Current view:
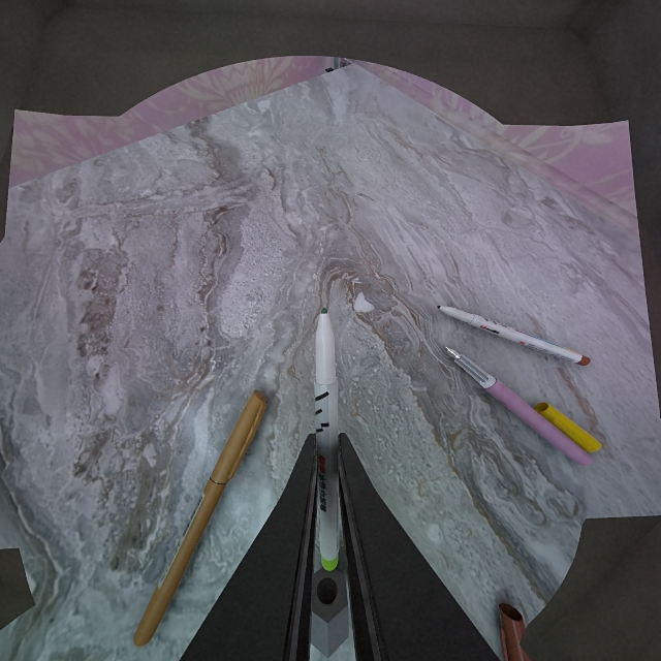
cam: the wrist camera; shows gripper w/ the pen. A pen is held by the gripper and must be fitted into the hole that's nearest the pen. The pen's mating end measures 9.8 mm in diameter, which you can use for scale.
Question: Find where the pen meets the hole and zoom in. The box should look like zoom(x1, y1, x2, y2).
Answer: zoom(220, 451, 430, 661)
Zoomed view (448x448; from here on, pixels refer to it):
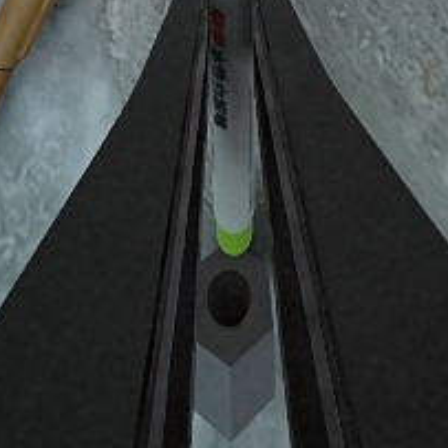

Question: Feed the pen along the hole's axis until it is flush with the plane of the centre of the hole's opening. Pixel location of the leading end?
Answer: (235,311)

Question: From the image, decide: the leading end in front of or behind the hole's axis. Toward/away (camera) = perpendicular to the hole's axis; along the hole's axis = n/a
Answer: in front

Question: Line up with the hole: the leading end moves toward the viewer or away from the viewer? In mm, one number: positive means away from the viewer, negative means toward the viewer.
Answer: 2.7

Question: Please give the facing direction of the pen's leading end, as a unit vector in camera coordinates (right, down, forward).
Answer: [0.02, 0.99, 0.17]

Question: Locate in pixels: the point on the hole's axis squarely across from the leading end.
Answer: (228,219)

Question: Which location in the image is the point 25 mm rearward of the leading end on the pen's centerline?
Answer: (232,148)

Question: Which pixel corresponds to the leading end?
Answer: (234,231)

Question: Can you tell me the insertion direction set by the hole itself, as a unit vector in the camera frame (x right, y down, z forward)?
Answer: [0.01, 1.00, -0.04]

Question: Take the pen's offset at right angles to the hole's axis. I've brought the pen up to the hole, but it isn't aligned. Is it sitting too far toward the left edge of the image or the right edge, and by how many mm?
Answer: The right edge, 1.6 mm

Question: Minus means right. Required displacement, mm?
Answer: 1.6 mm

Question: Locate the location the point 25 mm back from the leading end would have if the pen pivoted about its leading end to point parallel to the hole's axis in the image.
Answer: (233,125)

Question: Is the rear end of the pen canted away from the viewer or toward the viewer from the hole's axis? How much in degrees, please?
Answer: 12 degrees toward

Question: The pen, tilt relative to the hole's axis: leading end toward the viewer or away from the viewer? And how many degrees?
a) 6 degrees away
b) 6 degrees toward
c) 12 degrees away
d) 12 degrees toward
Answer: c

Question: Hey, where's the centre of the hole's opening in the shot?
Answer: (228,296)

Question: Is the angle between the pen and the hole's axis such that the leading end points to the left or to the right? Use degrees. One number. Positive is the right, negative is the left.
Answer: 1
